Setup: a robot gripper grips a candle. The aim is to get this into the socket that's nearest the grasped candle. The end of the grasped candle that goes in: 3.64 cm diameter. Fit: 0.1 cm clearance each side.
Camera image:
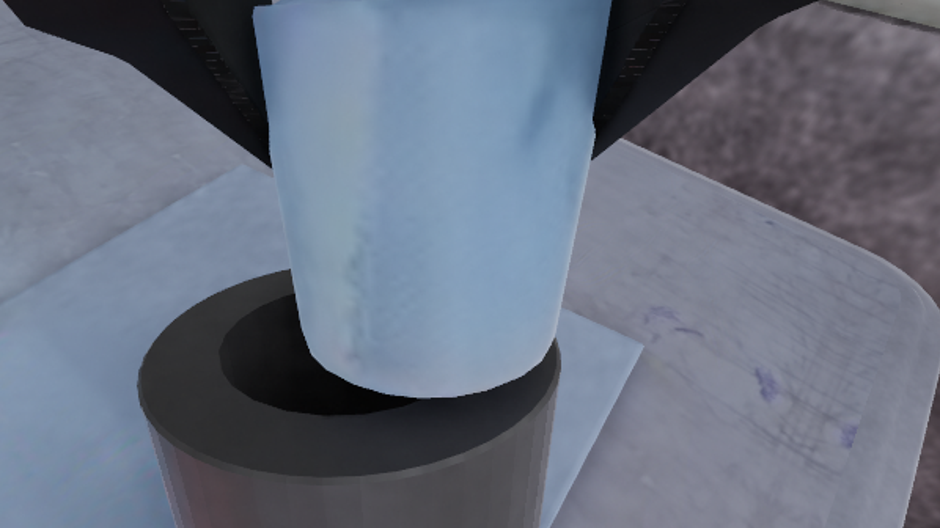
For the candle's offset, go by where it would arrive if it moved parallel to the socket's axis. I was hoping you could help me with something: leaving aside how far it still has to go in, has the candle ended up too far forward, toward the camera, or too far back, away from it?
forward
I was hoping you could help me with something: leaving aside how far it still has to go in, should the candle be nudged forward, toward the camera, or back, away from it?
back
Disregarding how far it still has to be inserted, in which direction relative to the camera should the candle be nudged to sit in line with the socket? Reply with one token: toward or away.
away
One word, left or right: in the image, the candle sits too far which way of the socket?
right
